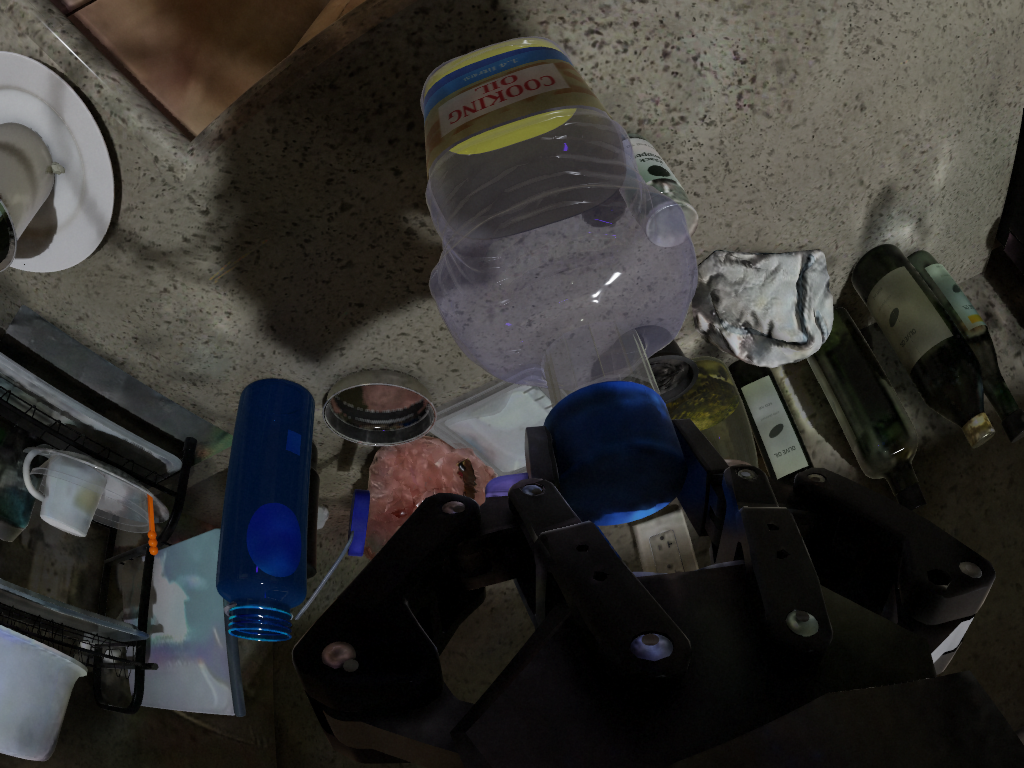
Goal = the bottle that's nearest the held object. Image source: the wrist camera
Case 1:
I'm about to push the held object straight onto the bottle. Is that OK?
Not yet. Tilt the held object's tail end 9° further from the camera, pivoting on its leading end. Shift the held object 2 mm to the right. Then push it straight on.
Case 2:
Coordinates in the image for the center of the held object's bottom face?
(604, 423)
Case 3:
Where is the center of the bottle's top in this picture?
(607, 407)
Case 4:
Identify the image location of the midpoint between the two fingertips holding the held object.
(608, 448)
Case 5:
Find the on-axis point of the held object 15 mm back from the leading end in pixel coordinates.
(613, 460)
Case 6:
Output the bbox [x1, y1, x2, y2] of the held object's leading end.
[541, 378, 666, 461]
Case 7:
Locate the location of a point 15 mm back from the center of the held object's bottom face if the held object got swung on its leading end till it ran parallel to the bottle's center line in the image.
(615, 464)
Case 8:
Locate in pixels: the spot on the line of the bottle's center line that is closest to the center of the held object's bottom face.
(611, 421)
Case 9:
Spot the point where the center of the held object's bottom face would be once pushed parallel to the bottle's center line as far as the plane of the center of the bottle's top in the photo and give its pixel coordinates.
(601, 409)
